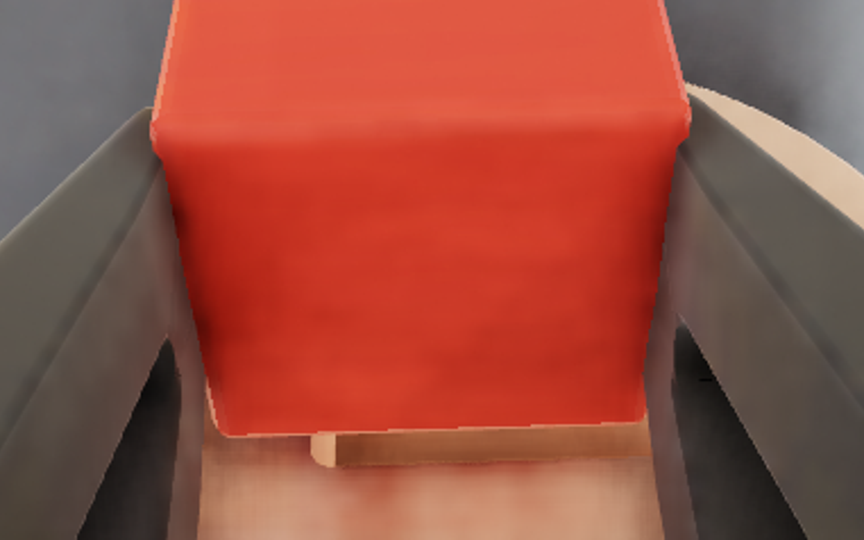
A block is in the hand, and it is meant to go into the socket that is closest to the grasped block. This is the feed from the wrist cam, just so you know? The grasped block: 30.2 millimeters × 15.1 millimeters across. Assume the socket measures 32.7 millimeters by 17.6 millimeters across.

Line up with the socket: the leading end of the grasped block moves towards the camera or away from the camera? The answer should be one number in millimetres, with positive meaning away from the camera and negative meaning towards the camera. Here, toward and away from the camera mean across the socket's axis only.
3

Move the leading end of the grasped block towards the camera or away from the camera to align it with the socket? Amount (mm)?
away, 3 mm

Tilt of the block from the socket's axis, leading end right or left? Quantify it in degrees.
left, 0.4°

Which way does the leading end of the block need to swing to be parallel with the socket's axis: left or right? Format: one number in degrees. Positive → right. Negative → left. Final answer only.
0.4

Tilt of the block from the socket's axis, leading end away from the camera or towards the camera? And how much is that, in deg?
towards, 1.1°
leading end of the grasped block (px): x=429, y=350
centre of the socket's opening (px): x=525, y=360
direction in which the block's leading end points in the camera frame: [0.03, 0.75, 0.66]
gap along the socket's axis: 5 mm
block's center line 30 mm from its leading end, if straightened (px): x=413, y=39
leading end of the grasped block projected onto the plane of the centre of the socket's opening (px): x=431, y=393
